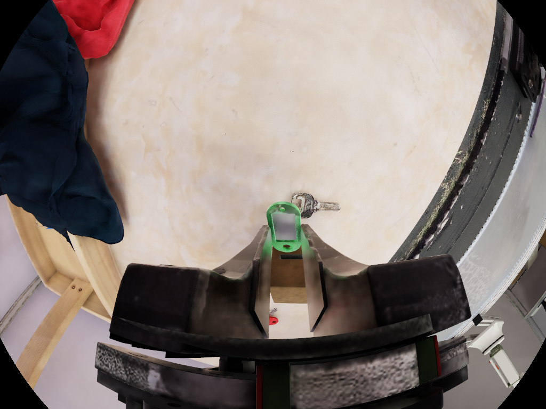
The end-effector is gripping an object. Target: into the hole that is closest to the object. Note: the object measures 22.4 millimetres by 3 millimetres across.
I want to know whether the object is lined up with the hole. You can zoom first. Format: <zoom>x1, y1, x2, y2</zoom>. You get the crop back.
<zoom>230, 200, 330, 300</zoom>
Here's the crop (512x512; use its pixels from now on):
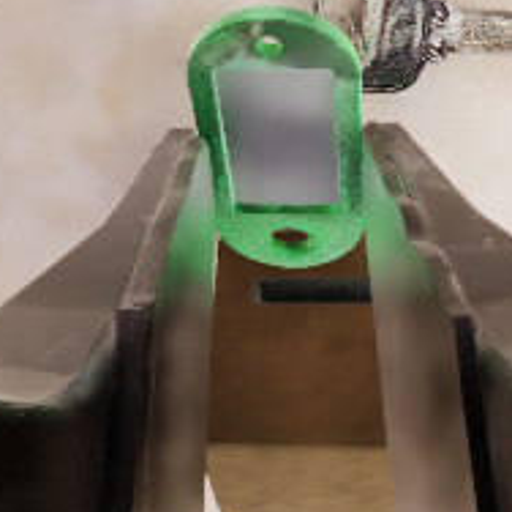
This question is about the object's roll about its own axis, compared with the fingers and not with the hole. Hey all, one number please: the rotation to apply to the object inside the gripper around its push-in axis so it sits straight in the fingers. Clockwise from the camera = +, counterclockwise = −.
-7°
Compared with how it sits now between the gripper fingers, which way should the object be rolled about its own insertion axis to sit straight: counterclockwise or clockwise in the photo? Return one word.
counterclockwise
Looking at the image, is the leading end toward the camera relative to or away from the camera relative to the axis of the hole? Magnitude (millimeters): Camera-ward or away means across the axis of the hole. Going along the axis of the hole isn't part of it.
toward, 4 mm
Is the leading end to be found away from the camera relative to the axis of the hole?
no
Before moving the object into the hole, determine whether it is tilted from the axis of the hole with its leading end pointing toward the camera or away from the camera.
toward
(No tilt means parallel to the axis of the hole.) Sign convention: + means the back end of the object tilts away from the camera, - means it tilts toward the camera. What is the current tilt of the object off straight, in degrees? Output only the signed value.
+4
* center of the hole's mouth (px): x=329, y=290
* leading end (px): x=292, y=261
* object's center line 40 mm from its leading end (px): x=272, y=67
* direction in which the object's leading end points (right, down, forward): [0.11, 0.76, 0.64]
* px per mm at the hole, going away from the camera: 5.1
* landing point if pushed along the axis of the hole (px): x=299, y=314
